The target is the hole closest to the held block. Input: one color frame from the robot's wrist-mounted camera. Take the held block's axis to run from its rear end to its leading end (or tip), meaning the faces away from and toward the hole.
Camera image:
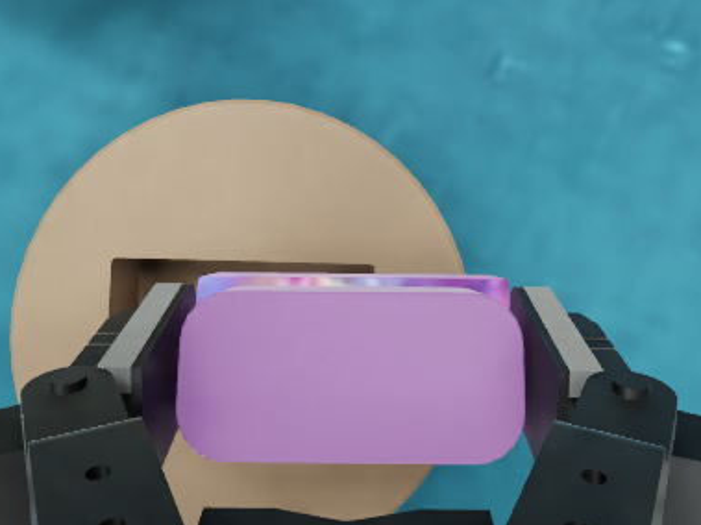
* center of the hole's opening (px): [240, 330]
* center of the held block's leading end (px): [353, 347]
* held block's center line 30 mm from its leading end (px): [351, 367]
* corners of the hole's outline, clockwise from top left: [111, 257], [375, 264], [372, 404], [103, 396]
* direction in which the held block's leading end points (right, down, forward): [0.00, 0.19, 0.98]
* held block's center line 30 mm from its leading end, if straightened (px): [349, 383]
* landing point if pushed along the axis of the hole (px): [355, 333]
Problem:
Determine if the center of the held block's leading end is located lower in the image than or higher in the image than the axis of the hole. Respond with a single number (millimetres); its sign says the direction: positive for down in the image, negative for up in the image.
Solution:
1
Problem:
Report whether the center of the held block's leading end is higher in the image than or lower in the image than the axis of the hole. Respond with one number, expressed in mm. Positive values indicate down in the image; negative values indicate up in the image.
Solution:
1
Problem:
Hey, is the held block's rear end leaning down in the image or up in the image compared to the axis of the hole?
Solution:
up
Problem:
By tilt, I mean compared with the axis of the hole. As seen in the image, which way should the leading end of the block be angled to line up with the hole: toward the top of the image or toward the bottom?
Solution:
top
